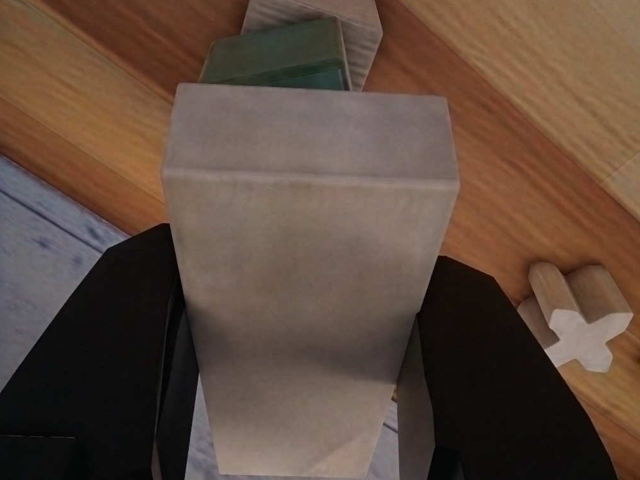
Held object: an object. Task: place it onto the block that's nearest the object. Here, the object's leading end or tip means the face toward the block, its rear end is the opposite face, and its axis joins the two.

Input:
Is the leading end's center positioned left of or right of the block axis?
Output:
Right
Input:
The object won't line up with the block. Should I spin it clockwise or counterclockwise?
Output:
Spin it 14.7° counterclockwise.
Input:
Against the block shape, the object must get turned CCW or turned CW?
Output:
CCW
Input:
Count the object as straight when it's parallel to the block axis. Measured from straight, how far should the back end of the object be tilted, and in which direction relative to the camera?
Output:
19.1°, toward the camera
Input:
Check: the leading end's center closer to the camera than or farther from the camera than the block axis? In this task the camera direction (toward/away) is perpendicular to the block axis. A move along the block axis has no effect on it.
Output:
Farther
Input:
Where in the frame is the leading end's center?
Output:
[301, 301]
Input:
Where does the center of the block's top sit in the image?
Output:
[285, 146]
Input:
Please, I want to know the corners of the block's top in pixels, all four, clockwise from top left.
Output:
[189, 88], [344, 57], [371, 198], [233, 222]
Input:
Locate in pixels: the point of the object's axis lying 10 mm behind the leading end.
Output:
[299, 357]
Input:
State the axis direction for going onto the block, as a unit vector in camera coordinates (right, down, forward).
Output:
[-0.01, -0.56, 0.83]
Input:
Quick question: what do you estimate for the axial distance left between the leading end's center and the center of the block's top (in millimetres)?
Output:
35
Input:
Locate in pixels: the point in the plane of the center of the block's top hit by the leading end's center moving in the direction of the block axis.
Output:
[303, 191]
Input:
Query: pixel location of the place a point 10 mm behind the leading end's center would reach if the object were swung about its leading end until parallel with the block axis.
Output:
[299, 343]
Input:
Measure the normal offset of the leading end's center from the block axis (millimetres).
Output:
11
